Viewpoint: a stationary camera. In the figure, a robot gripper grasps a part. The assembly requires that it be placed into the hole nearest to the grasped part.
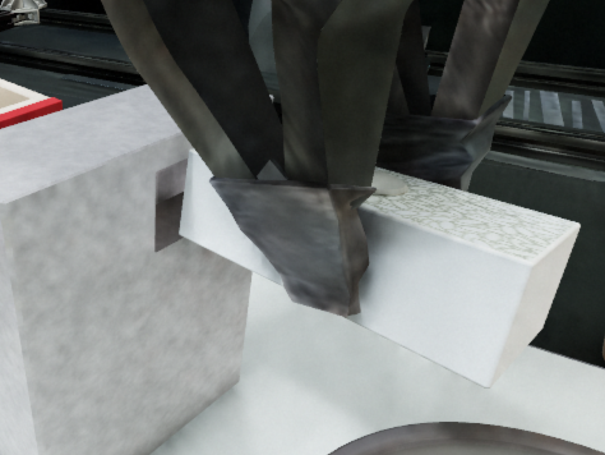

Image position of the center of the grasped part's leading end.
(226, 183)

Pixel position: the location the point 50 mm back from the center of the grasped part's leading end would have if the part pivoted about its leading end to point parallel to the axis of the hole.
(415, 271)

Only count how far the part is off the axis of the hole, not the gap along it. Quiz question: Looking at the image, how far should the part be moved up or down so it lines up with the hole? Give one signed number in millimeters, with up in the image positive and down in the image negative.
-4.2 mm

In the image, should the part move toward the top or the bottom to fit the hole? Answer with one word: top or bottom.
bottom

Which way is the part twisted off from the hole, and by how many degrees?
Clockwise, 12°

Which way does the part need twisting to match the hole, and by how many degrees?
Counterclockwise, 12°

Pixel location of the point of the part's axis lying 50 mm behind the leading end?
(419, 254)

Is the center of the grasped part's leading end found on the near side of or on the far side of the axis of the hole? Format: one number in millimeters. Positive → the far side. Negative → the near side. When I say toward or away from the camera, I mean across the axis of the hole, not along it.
+6.2

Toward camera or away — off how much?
6.2 mm away from the camera.

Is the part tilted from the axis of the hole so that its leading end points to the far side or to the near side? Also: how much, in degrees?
Far side, 3°

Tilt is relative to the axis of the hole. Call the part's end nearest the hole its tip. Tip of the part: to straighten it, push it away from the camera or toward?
Toward

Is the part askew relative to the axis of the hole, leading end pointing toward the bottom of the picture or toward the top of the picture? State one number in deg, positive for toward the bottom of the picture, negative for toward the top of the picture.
+4

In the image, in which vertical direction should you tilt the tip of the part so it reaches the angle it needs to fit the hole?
Up

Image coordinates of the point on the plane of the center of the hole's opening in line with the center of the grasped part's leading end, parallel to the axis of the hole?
(222, 181)

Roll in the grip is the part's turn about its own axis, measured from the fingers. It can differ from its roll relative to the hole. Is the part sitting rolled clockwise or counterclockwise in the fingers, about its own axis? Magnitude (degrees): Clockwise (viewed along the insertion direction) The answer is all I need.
Clockwise, 11°

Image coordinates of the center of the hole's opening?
(203, 190)
